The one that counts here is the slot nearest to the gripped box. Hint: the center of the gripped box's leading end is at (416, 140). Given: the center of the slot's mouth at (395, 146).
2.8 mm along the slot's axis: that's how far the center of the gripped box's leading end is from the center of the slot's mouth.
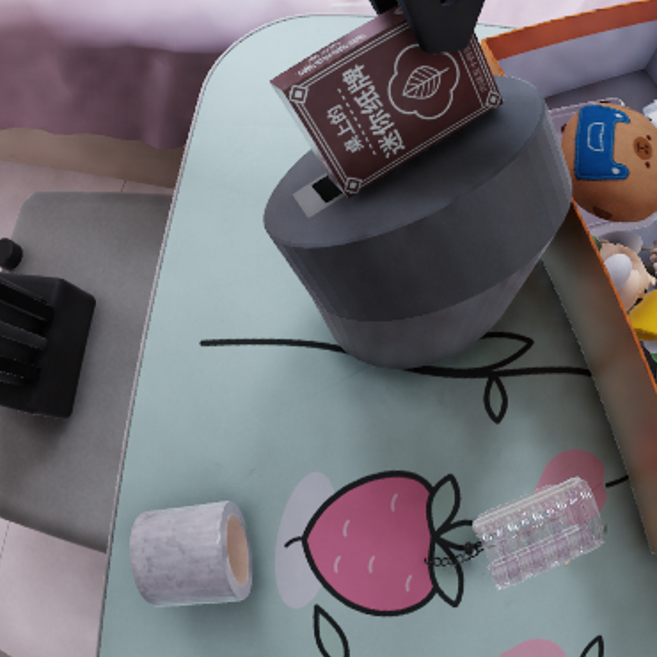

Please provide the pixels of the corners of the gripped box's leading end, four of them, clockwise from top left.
(330, 180), (475, 91), (504, 103), (348, 199)
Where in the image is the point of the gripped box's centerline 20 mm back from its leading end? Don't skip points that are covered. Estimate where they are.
(391, 90)
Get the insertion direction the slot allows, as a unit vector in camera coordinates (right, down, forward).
[0.51, 0.66, 0.55]
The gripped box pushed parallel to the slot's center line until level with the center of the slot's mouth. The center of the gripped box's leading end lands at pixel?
(420, 147)
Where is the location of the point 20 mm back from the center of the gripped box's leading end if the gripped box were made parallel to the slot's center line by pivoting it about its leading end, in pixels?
(389, 89)
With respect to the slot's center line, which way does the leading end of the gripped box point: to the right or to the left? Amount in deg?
1° left
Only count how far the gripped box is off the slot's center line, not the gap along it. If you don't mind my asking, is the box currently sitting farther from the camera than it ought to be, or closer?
closer
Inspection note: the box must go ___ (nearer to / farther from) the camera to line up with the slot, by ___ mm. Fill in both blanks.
Farther from, 11 mm
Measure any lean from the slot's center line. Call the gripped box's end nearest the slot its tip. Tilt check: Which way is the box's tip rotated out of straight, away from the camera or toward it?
The tip is rotated 4° away from the camera.
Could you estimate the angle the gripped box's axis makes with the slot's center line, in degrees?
4
